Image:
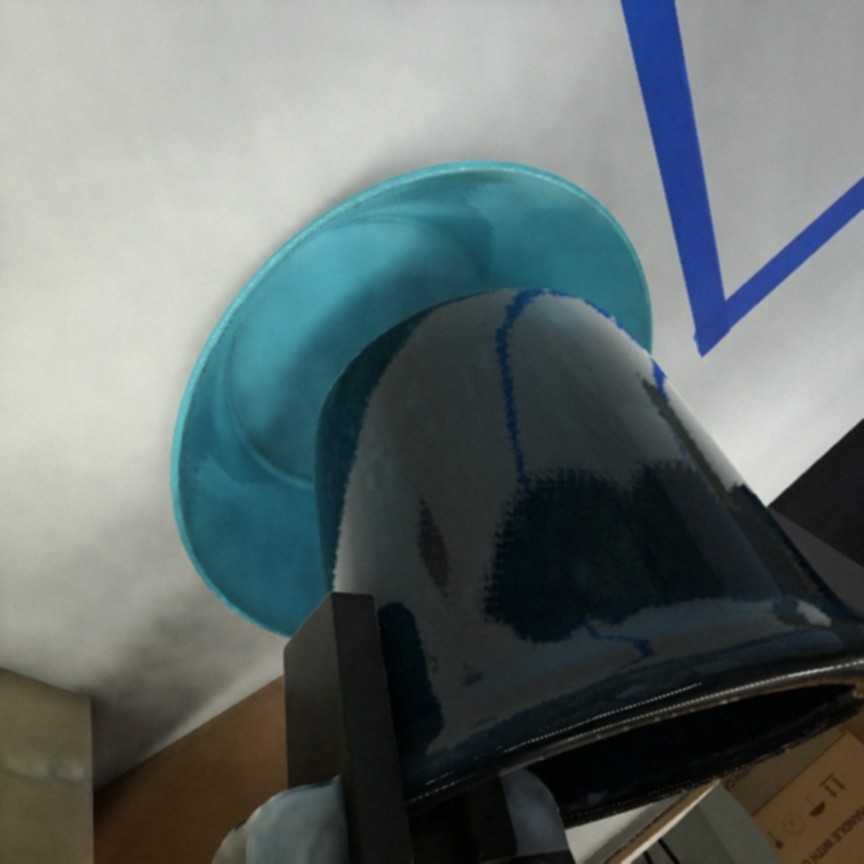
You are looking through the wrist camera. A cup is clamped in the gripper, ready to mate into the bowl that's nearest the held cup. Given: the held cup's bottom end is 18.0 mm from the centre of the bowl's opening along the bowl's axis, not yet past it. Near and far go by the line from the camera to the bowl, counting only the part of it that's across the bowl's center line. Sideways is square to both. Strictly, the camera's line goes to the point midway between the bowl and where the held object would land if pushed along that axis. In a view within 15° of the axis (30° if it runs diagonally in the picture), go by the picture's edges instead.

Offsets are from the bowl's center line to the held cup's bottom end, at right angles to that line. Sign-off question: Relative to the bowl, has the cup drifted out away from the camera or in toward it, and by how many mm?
In toward the camera, 17.6 mm

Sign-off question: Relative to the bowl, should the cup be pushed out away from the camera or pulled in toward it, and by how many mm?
Out away from the camera, 17.6 mm

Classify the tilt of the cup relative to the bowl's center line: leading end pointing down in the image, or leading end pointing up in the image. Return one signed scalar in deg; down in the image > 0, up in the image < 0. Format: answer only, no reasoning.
-19.5

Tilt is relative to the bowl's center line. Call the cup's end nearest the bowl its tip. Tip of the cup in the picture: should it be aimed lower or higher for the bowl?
lower

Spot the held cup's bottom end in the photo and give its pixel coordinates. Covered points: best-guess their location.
[479, 426]

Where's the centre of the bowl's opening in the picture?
[454, 450]

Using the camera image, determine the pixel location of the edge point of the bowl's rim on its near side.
[265, 273]

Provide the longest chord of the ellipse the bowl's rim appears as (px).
532 px

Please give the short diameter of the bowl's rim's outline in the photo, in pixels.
388 px

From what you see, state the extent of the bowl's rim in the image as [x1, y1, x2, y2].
[181, 174, 649, 639]

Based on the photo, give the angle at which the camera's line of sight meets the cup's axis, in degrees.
49.9 degrees

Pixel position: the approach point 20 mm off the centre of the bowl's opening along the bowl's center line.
[485, 483]

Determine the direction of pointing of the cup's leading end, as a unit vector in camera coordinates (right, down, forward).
[-0.22, -0.72, 0.66]

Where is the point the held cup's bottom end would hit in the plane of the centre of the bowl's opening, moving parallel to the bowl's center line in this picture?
[449, 398]
